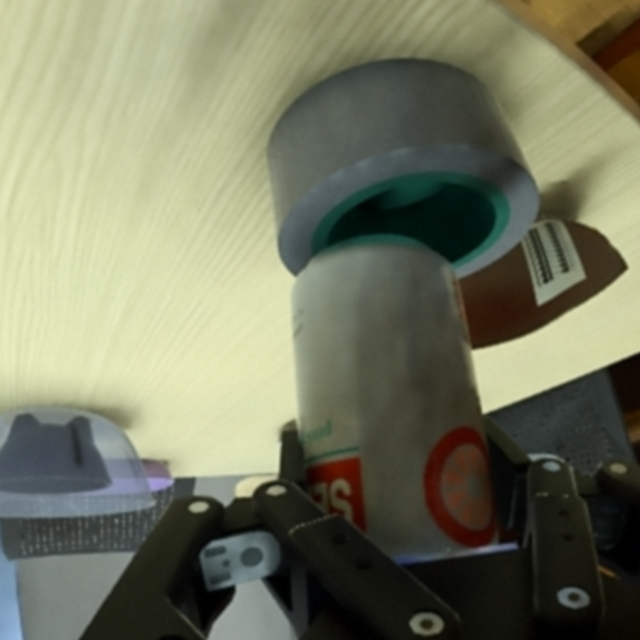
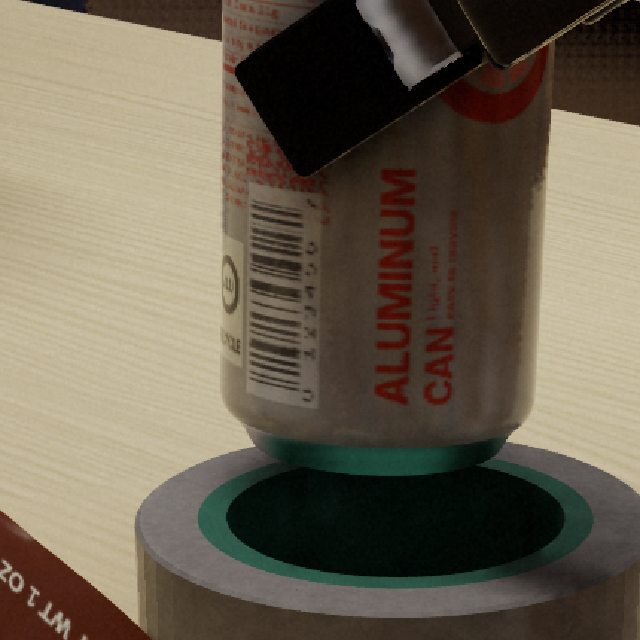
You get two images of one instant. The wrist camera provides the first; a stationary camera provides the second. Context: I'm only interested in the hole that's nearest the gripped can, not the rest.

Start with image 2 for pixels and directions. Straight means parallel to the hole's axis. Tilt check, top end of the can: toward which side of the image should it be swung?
Left
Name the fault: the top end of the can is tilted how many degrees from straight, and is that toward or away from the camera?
4 degrees away from the camera
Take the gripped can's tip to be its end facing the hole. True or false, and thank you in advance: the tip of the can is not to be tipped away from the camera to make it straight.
False
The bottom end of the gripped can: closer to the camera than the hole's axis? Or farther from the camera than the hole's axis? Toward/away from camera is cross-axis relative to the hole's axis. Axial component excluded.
farther
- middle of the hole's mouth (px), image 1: [412, 236]
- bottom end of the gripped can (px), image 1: [370, 270]
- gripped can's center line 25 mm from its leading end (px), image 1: [379, 336]
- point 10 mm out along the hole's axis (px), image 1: [419, 260]
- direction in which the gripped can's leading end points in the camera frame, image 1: [-0.06, -0.95, 0.30]
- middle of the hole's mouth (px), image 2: [395, 514]
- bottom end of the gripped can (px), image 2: [376, 442]
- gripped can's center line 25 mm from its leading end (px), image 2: [380, 308]
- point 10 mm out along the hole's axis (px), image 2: [395, 461]
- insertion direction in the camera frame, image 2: [-0.01, 0.90, 0.43]
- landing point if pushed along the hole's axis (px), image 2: [376, 482]
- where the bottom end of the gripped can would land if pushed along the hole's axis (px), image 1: [366, 251]
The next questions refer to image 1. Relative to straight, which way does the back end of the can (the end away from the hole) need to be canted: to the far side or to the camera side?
Far side
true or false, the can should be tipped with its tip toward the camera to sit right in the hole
true
